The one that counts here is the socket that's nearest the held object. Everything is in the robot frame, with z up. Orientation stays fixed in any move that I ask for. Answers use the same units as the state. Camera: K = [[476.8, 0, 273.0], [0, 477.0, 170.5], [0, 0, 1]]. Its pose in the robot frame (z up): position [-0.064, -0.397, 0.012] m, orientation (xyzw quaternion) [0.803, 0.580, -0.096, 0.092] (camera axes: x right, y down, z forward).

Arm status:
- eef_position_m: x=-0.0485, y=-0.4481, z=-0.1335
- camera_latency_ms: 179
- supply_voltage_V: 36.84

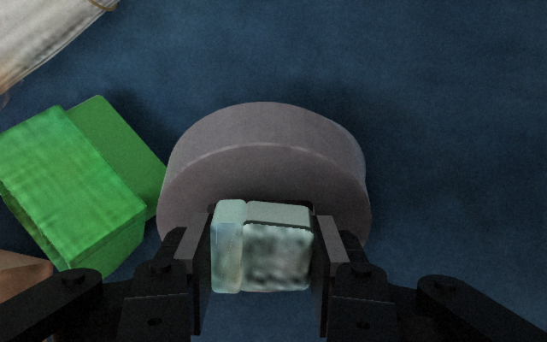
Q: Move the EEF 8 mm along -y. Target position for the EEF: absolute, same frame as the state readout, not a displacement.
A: x=-0.0485, y=-0.4561, z=-0.1335

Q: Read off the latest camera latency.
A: 179 ms

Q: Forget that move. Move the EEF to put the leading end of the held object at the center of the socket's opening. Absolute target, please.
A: x=-0.0489, y=-0.4504, z=-0.1422
